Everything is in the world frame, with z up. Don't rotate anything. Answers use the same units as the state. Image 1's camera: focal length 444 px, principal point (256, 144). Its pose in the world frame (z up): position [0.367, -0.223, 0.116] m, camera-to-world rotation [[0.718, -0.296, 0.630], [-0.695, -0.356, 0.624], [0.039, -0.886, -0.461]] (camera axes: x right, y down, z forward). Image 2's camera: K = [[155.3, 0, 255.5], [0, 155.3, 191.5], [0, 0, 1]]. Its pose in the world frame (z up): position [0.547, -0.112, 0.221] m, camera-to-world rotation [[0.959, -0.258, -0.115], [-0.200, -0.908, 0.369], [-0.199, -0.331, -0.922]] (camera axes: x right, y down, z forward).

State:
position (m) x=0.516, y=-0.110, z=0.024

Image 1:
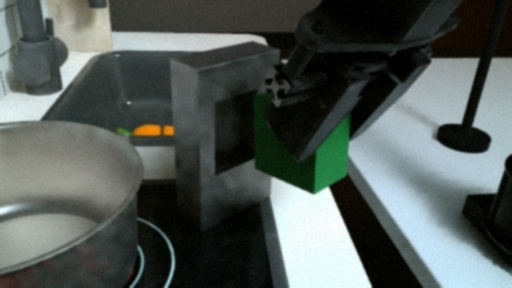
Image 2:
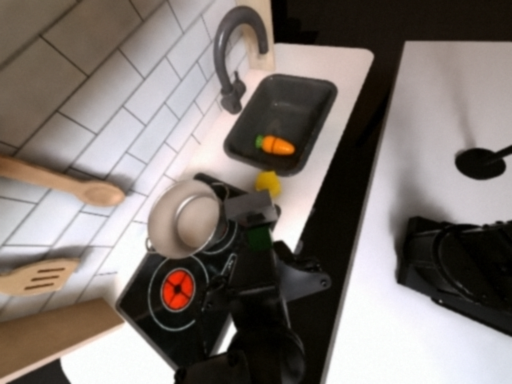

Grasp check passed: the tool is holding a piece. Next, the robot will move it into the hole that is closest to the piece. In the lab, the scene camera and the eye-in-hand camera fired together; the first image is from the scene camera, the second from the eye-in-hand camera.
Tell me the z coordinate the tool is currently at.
0.024
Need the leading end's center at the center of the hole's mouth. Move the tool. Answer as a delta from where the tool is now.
x=-0.006, y=0.020, z=-0.009
